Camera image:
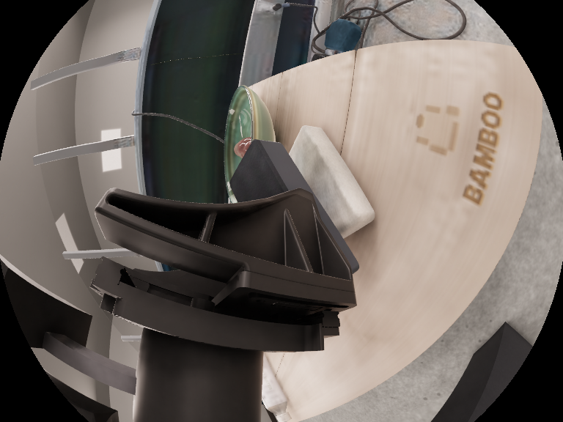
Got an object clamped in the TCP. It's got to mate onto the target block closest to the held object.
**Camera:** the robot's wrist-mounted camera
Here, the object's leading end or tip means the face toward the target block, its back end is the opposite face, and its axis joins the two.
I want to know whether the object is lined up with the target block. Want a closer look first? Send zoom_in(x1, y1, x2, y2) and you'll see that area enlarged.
zoom_in(170, 100, 450, 380)
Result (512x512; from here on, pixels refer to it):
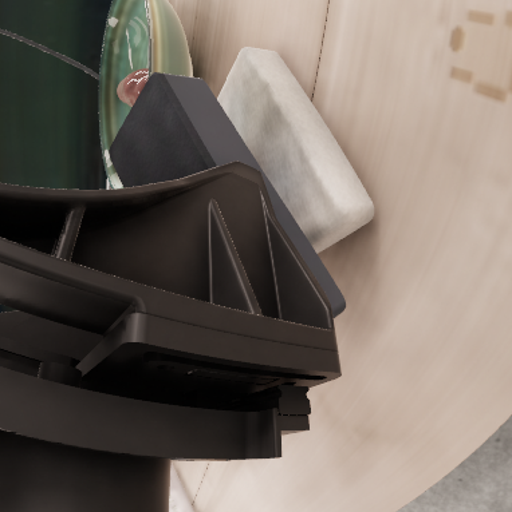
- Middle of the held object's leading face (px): [228, 211]
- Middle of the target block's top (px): [253, 160]
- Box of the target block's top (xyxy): [203, 48, 331, 268]
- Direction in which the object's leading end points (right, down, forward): [0.75, -0.11, 0.65]
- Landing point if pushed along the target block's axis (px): [263, 207]
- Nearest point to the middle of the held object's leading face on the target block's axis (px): [219, 161]

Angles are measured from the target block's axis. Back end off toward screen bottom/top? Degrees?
Toward screen bottom, 2°

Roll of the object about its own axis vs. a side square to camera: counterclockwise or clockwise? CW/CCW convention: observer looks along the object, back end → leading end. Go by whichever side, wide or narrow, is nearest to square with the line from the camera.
Counterclockwise

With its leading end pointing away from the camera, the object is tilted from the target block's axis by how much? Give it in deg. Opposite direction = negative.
16

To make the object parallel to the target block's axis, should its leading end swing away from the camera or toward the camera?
Toward

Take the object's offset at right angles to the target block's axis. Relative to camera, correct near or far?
Far

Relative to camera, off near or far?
Near
